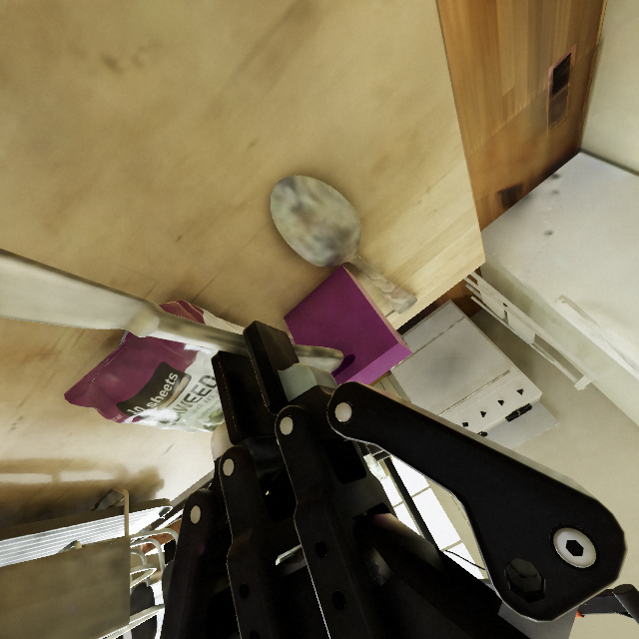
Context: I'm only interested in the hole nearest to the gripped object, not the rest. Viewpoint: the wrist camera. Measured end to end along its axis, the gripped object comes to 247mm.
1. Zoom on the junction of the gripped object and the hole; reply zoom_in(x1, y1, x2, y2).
zoom_in(290, 310, 390, 410)
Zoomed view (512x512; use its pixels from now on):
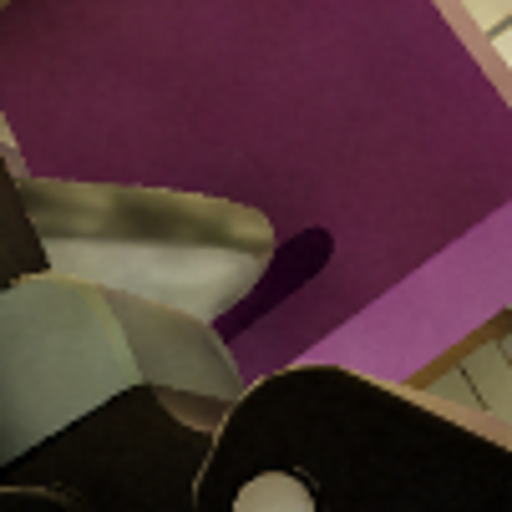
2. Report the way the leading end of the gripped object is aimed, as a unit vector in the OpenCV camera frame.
[0.53, 0.25, 0.81]
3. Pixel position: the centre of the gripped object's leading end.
(230, 292)
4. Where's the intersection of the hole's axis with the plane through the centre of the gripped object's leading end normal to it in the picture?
(243, 295)
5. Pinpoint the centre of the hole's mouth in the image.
(249, 297)
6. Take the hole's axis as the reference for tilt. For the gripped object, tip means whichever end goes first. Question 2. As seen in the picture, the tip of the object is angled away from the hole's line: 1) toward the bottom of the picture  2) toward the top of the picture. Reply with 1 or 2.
2
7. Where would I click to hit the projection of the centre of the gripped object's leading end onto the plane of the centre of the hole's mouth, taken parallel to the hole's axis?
(235, 294)
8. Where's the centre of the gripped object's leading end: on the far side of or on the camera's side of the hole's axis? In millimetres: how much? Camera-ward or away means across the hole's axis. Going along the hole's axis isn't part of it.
Far side, 2.1 mm
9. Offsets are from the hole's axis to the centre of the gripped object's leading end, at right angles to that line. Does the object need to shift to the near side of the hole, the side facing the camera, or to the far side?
near
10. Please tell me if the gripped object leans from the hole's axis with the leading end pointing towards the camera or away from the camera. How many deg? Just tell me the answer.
Away, 3°
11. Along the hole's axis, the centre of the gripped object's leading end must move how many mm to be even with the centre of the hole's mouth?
1.4 mm
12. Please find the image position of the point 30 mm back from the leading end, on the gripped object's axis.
(97, 261)
